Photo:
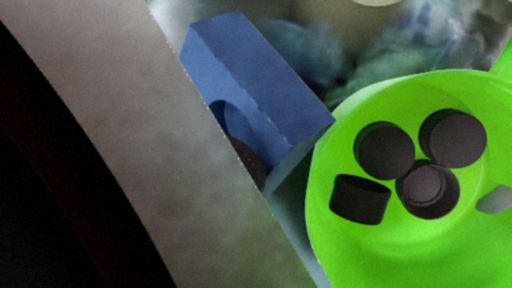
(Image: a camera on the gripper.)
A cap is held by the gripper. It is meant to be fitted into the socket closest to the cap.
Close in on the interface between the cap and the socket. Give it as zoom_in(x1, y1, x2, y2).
zoom_in(150, 40, 370, 260)
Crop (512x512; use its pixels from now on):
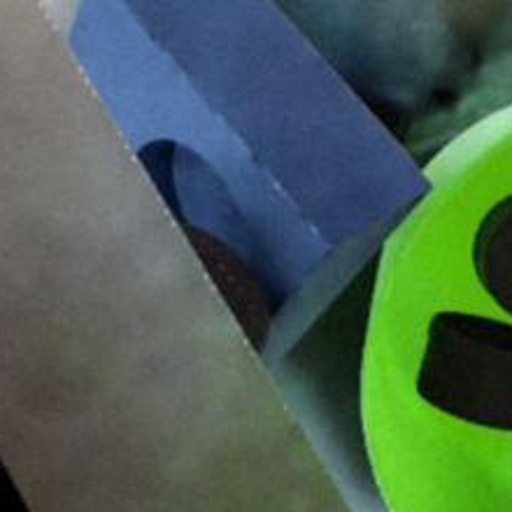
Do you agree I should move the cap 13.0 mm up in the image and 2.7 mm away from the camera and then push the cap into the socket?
No. Tilt the cap's rear end 11 degrees up in the image and 10 degrees away from the camera, pivoting on its leading end. Then make that move, and guide it straight in.
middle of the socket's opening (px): (186, 223)
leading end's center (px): (192, 297)
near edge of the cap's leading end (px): (248, 265)
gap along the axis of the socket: 8.7 mm
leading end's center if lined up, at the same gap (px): (152, 240)
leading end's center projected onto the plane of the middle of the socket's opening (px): (225, 278)
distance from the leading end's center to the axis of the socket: 13.2 mm
